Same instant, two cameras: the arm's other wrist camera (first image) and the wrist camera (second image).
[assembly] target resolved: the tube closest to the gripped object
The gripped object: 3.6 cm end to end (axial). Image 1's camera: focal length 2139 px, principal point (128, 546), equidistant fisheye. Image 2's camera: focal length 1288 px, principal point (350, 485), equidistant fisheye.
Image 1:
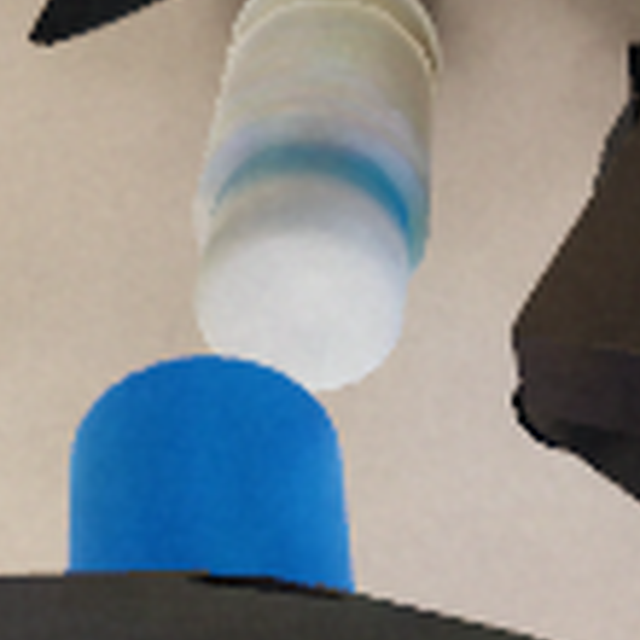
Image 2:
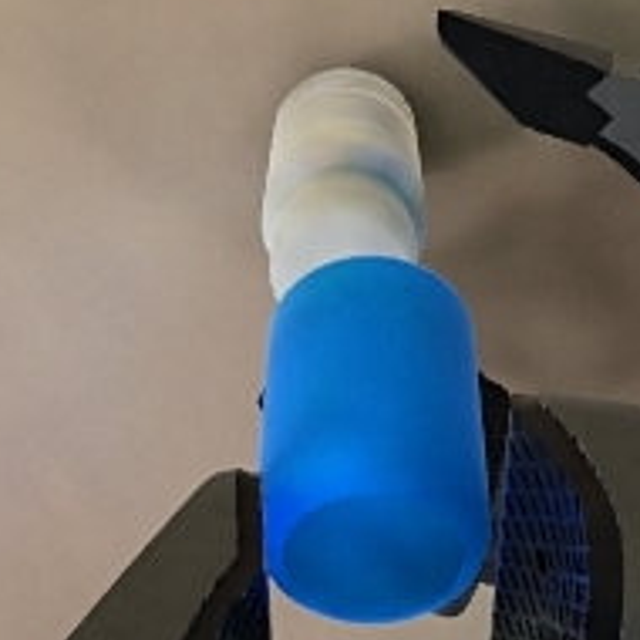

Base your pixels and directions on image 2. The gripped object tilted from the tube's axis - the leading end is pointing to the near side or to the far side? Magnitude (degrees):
near side, 8 degrees
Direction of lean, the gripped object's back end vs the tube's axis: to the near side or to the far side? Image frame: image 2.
far side
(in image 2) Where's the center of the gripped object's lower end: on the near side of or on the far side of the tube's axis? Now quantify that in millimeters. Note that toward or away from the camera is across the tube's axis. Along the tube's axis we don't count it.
near side, 7 mm
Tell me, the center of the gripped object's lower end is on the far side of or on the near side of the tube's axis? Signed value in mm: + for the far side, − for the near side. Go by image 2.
-7
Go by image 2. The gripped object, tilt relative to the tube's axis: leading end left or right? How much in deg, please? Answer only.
right, 1 degree
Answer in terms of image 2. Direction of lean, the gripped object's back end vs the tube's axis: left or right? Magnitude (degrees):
left, 1 degree
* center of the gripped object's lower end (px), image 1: (205, 462)
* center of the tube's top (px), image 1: (297, 311)
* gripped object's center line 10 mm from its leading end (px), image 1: (208, 536)
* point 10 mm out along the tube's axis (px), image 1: (289, 367)
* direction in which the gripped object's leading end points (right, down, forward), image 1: [0.00, -0.67, 0.74]
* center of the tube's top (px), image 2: (344, 273)
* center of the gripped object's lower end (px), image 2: (370, 339)
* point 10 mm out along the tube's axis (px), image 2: (344, 304)
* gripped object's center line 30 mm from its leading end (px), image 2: (372, 516)
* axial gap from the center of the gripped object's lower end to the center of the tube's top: 32 mm
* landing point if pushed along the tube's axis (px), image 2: (367, 231)
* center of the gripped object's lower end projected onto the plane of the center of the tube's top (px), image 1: (241, 272)
